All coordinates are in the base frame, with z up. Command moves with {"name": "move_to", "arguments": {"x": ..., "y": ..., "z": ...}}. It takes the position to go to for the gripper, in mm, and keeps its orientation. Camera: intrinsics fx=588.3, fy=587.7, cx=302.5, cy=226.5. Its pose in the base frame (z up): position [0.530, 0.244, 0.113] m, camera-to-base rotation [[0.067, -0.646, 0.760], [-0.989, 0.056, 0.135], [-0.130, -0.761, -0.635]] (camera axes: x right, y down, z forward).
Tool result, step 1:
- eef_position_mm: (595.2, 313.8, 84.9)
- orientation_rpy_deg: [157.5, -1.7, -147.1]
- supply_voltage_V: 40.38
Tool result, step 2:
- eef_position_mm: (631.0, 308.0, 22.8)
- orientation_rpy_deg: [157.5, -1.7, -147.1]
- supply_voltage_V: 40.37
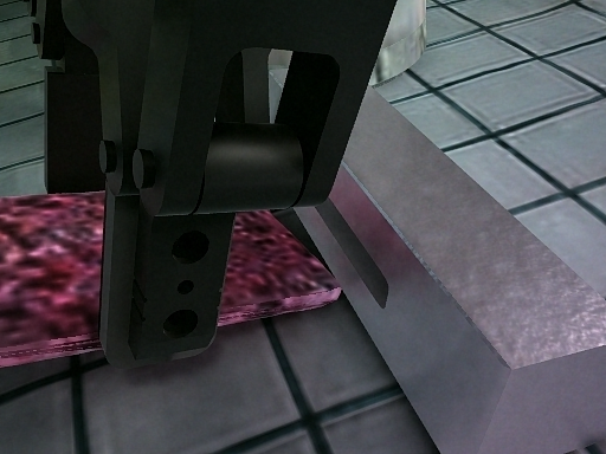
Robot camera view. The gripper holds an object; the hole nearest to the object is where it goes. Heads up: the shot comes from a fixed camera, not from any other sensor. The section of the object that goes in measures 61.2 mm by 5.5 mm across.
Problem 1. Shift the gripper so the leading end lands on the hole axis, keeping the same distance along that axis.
{"name": "move_to", "arguments": {"x": 618.8, "y": 299.0, "z": 38.0}}

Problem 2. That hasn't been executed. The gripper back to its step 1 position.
{"name": "move_to", "arguments": {"x": 595.2, "y": 313.8, "z": 84.9}}
